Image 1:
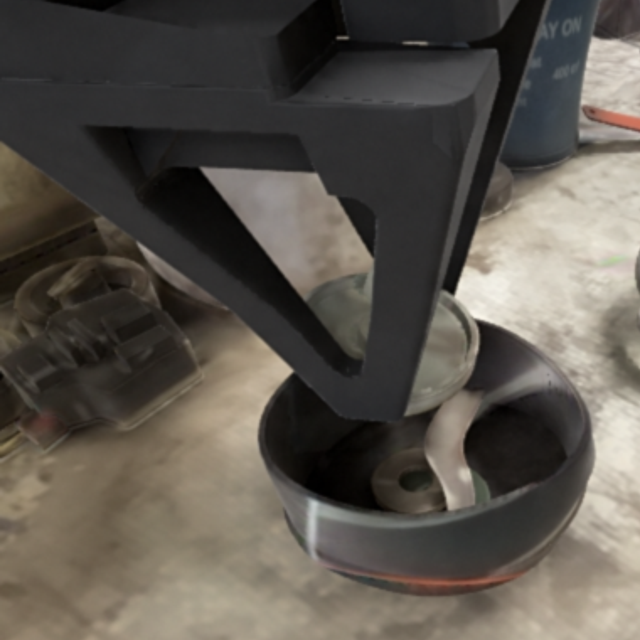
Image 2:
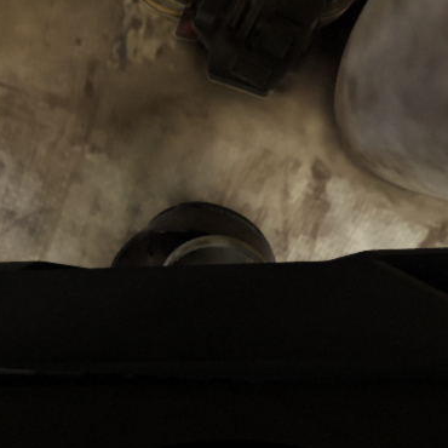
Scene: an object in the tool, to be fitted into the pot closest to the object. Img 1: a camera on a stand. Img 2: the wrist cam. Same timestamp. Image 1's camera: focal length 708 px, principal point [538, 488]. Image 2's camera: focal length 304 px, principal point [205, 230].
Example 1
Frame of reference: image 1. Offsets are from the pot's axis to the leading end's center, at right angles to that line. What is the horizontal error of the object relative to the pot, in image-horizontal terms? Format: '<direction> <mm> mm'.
left 8 mm

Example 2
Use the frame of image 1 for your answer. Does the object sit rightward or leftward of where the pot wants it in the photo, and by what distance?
Leftward, 8 mm

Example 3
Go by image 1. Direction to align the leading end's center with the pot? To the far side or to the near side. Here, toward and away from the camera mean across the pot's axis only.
near side

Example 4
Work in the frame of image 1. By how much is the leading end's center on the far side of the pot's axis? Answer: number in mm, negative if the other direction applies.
16

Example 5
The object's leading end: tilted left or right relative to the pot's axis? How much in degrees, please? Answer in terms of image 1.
left, 8°

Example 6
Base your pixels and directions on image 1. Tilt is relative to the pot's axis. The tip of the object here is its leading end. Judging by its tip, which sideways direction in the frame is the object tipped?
Left

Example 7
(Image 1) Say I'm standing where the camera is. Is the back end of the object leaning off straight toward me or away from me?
Toward

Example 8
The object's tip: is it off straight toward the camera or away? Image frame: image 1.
Away, by 5°.

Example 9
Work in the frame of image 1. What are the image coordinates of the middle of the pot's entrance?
[427, 407]

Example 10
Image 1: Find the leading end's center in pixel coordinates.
[386, 350]

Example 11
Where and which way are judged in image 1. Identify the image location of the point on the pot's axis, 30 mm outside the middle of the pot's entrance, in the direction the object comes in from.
[415, 295]

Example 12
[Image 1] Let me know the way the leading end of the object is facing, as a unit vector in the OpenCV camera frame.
[-0.20, 0.60, 0.77]

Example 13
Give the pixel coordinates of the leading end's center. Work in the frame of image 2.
[214, 286]

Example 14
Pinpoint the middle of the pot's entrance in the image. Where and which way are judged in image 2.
[186, 312]

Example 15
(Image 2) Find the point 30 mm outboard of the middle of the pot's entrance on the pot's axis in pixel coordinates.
[176, 359]

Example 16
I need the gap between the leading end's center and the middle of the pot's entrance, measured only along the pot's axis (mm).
5 mm

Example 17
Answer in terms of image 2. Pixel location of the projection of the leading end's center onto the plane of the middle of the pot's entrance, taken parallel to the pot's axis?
[215, 281]

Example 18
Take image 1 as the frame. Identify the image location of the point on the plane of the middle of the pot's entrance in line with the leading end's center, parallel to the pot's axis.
[388, 365]
